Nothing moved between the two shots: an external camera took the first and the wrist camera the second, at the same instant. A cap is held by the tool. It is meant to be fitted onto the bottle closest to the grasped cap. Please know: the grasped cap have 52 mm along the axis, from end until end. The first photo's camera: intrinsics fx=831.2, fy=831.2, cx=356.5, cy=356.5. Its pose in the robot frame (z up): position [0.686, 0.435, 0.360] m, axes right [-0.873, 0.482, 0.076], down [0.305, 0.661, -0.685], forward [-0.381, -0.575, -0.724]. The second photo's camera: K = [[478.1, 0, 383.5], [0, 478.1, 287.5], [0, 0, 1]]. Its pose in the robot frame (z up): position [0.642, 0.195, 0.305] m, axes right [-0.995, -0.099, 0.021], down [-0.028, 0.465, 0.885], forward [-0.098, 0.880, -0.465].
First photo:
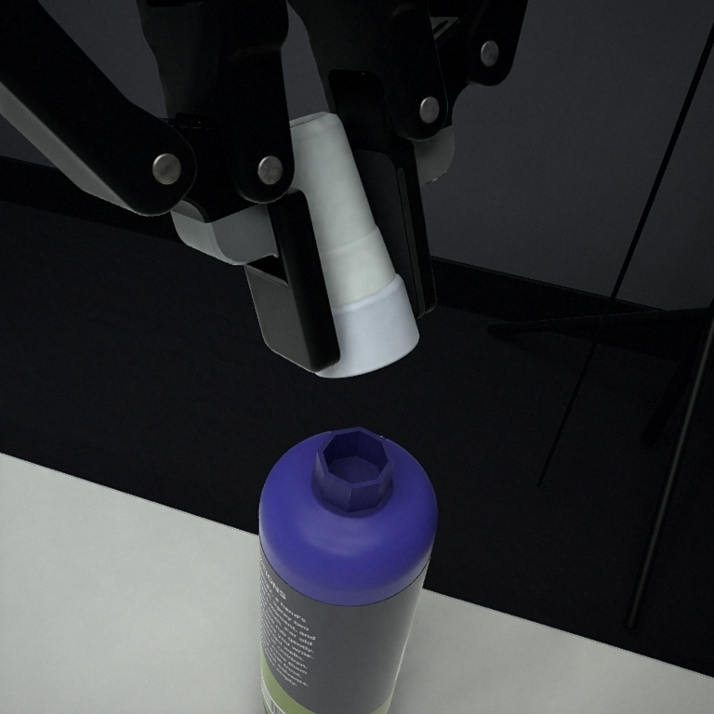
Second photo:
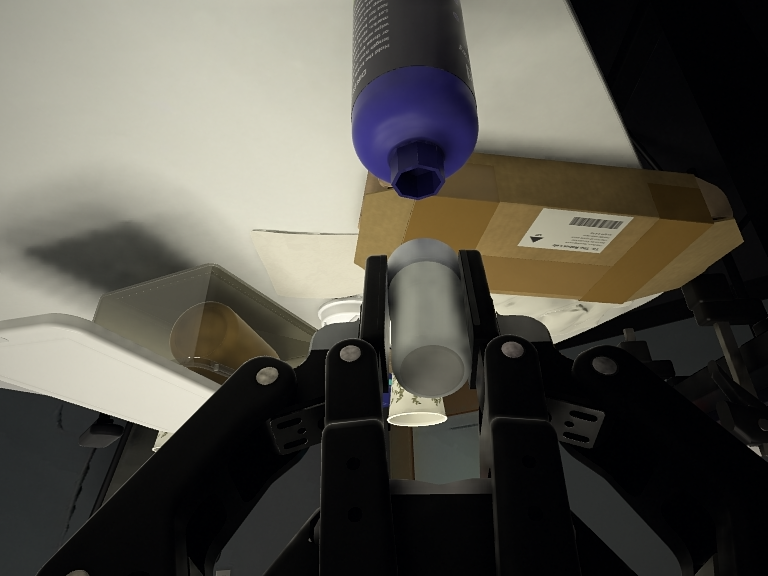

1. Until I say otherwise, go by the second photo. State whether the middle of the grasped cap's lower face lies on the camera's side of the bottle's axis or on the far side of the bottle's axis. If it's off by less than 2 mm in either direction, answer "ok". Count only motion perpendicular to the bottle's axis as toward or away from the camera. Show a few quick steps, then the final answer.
The second photo: leading end at x=423, y=272, bottle at x=418, y=183
The first photo: leading end at x=365, y=353, bottle at x=356, y=456
Let g be the gap along the axis, d the offset away from the second photo's camera, and s the offset to the right in the second photo
s ≈ -0.3 mm
In the second photo it looks 28.7 mm out along the axis: 0.77 g + 0.64 d = 28.7
In the first photo it looks 23.0 mm out along the axis: 0.6 g - 0.55 d + 0.58 s = 23.0
Solving: g = 37.9 mm, d = -0.8 mm
Answer: ok

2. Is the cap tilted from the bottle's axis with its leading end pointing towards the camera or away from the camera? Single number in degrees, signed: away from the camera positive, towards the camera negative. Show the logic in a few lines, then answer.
If it were straight, the cap would be seen about 61° from end-on
It's seen about 27° from end-on
Its tail end leans 61 - 27 = 34° towards the camera, so its leading end points away from the camera
Answer: 34

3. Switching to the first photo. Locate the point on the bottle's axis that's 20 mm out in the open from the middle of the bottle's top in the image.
x=362, y=406

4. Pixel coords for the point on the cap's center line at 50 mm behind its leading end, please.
x=294, y=130

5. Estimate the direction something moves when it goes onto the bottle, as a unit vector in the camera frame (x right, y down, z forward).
[-0.08, 0.69, 0.72]

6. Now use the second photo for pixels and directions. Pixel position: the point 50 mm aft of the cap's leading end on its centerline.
x=431, y=367

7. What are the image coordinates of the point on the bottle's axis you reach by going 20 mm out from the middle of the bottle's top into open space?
x=421, y=228

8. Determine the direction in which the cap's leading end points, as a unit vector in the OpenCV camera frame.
[0.03, -0.48, 0.88]

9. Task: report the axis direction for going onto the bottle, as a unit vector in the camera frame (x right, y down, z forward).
[-0.02, -0.88, 0.47]

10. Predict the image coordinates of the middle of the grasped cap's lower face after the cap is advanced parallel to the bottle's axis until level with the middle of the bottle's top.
x=417, y=182

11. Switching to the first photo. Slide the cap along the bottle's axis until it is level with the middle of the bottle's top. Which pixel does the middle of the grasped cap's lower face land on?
x=353, y=455
